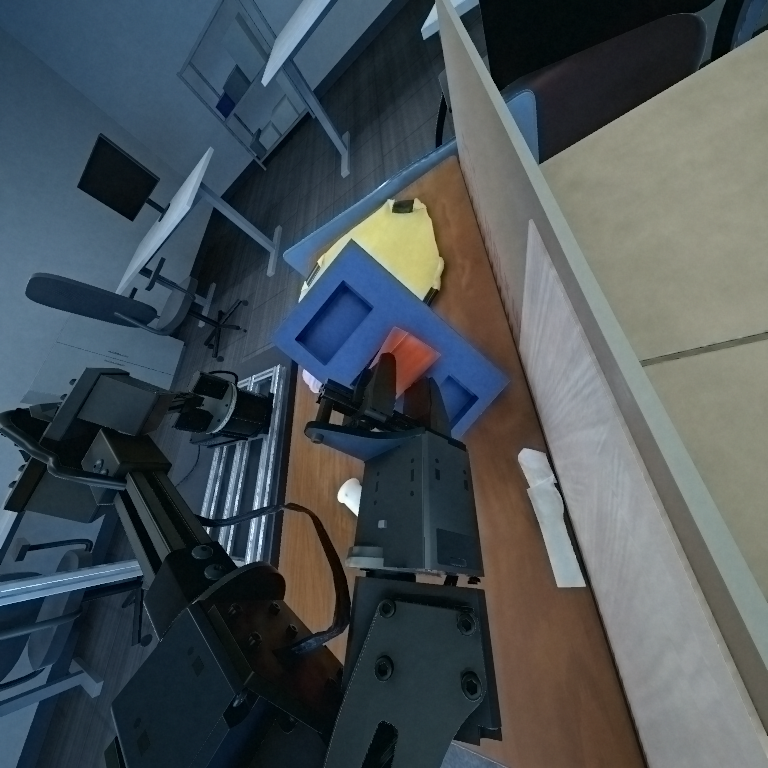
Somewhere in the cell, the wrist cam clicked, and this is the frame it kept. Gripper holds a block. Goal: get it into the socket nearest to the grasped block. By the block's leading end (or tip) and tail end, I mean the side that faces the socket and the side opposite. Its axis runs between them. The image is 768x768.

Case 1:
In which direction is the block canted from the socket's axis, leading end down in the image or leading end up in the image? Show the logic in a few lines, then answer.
Leading end at (388, 369)
20 mm back along its center line: (397, 378)
If it were straight, that would be at (390, 370)
The difference has a component of 8.4 px down in the image
At about 1.5 px/mm, that's 8.4 / 1.5 = 5.6 mm
Its tail end leans asin(5.6 / 20) = 16° that way, so its leading end points up in the image
Final answer: up
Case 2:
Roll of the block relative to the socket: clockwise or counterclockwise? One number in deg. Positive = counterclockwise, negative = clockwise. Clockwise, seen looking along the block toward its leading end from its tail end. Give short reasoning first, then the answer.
Across its leading end, its midline runs from (369, 401) to (409, 336)
Matched to the socket, that would run from (363, 398) to (414, 340)
So it's rolled about 10° counterclockwise
Final answer: 10
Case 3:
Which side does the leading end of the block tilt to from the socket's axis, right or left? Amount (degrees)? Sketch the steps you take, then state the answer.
Leading end at (388, 369)
20 mm back along its center line: (397, 378)
If it were straight, that would be at (390, 370)
The difference has a component of 7.9 px right
At about 1.5 px/mm, that's 7.9 / 1.5 = 5.3 mm
Its tail end leans asin(5.3 / 20) = 15° that way, so its leading end points left
Final answer: 15 degrees left
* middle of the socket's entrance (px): (388, 369)
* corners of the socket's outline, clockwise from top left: (397, 327), (428, 353), (378, 410), (348, 385)
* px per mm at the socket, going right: 1.3
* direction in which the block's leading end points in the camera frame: [-0.28, -0.36, 0.89]
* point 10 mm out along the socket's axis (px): (388, 370)
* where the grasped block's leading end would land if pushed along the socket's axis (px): (388, 369)
